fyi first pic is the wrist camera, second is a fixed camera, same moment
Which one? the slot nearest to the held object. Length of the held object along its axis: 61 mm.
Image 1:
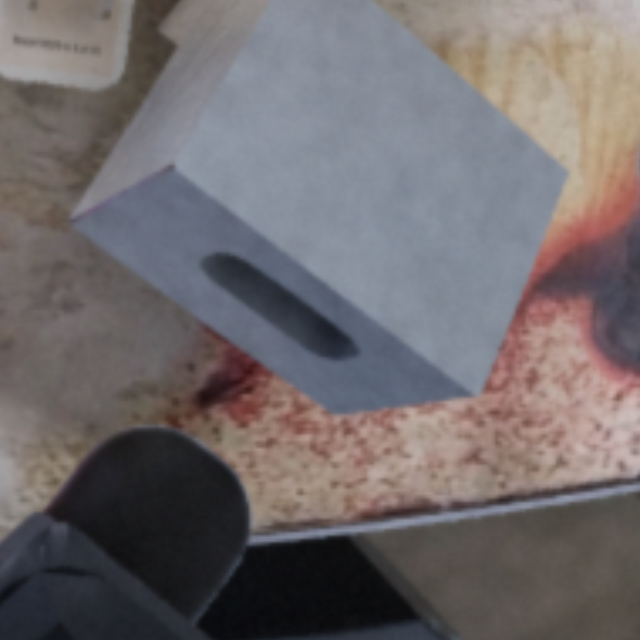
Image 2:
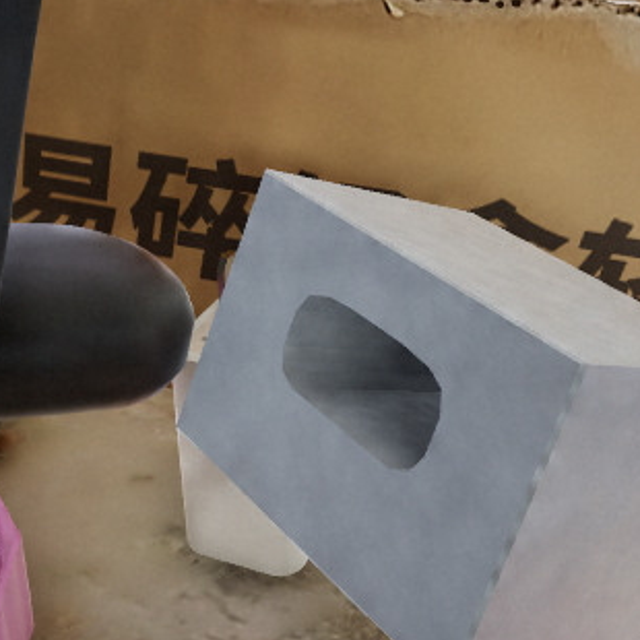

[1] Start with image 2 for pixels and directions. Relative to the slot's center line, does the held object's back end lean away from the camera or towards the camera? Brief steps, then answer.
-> Leading end at (172, 307)
10 mm back along its center line: (85, 310)
If it were straight, that would be at (91, 300)
The difference has a component of 7.1 px away from the camera
At about 4.91 px/mm, that's 7.1 / 4.91 = 1.4 mm
Its back end leans asin(1.4 / 10) = 8° that way, so its leading end points towards the camera
Answer: Away

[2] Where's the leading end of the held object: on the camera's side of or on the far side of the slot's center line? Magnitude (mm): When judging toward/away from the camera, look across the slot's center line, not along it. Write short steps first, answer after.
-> Image 2: leading end at (172, 307), slot at (356, 376)
Image 1: leading end at (207, 450), slot at (280, 308)
Let g be the gap along the axis, d the offset away from image 2's camera, and s the offset downward in image 2
s ≈ -7.0 mm
In image 2 it looks 21.1 mm out along the axis: 0.72 g + 0.69 d + 0.02 s = 21.1
In image 1 it looks 0.2 mm across the axis (right is positive): -1.0 d + 0.01 s = 0.2
Solving: g = 29.8 mm, d = -0.3 mm
Answer: Camera's side, 0.3 mm

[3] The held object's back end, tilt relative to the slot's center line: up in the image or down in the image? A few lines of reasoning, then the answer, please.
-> Leading end at (172, 307)
10 mm back along its center line: (85, 310)
If it were straight, that would be at (91, 300)
The difference has a component of 10.1 px down in the image
At about 9.44 px/mm, that's 10.1 / 9.44 = 1.1 mm
Its back end leans asin(1.1 / 10) = 6° that way, so its leading end points up in the image
Answer: Down

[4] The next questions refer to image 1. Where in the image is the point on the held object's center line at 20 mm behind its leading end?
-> (129, 555)

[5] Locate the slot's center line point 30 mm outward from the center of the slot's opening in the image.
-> (199, 462)

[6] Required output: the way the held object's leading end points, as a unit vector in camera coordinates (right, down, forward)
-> [0.58, -0.73, 0.37]

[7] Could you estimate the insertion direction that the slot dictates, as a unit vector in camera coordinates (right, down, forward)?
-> [0.45, -0.75, 0.49]

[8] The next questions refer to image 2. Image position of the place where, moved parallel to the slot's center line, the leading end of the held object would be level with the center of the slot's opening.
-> (362, 323)

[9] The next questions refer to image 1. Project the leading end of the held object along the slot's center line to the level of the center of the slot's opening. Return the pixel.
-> (289, 294)
